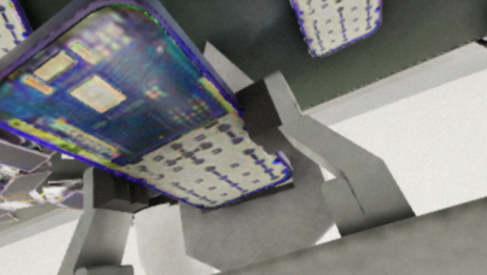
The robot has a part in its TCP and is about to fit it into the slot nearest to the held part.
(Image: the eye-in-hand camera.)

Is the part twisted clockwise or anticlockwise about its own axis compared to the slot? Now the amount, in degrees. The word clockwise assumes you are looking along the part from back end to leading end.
anticlockwise, 5°
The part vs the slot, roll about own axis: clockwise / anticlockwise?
anticlockwise
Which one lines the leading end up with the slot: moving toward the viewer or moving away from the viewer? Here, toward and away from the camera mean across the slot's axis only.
away
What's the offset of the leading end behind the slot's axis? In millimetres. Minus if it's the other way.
-2.8
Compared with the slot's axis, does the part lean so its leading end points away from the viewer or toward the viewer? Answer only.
toward
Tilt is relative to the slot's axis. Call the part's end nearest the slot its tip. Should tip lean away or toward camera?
away
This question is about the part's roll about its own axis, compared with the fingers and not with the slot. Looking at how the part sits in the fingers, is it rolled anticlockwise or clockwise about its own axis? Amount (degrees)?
anticlockwise, 1°
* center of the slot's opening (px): (243, 192)
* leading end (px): (249, 188)
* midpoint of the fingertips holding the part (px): (180, 127)
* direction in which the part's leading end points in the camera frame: [0.50, 0.43, 0.75]
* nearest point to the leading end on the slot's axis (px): (242, 191)
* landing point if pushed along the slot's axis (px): (250, 189)
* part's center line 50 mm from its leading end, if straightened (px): (200, 166)
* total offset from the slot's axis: 3.9 mm
